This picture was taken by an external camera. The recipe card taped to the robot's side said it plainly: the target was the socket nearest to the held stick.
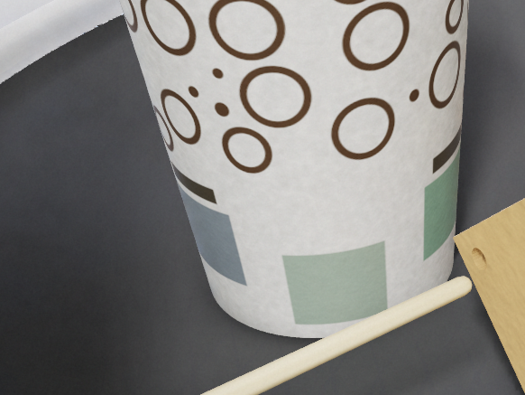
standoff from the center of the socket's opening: 5.4 mm
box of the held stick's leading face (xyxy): [463, 273, 474, 291]
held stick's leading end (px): (469, 282)
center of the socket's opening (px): (479, 259)
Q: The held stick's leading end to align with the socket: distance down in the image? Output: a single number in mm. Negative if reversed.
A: -3.2
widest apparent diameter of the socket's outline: 25 px
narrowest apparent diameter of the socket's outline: 12 px
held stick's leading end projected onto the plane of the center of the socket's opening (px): (491, 272)
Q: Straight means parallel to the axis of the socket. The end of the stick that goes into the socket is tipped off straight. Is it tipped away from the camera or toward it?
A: toward
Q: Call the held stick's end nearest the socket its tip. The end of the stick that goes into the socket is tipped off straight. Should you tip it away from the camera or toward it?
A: away
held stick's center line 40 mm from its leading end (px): (285, 368)
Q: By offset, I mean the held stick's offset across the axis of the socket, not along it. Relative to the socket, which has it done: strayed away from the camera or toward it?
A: toward
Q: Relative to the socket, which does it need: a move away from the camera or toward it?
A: away
